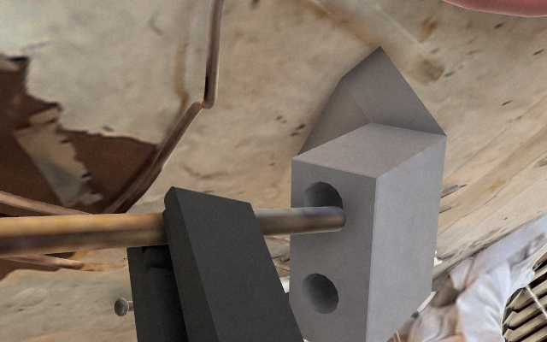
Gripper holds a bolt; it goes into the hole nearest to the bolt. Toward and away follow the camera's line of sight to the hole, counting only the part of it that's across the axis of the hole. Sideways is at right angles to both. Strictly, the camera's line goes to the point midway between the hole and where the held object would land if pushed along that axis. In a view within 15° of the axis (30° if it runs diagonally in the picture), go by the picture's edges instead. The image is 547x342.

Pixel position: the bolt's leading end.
[339, 218]
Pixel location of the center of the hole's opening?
[323, 203]
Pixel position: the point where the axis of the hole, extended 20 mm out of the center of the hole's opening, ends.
[273, 232]
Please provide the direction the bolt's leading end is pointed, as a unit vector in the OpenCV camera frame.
[0.70, 0.02, 0.72]
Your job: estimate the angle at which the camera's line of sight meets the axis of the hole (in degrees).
37°
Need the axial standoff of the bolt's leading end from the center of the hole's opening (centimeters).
0.1 cm
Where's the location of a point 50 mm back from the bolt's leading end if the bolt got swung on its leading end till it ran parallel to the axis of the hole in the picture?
[190, 314]
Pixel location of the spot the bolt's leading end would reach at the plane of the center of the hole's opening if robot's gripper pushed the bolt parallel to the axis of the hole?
[341, 216]
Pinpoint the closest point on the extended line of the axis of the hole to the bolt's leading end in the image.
[320, 205]
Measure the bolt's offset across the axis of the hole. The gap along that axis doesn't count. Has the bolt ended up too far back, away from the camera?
No
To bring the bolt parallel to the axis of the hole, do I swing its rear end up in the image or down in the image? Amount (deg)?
Down, 18°
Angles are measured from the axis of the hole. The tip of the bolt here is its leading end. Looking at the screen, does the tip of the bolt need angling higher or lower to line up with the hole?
Higher
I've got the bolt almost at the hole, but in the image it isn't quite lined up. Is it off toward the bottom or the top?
bottom
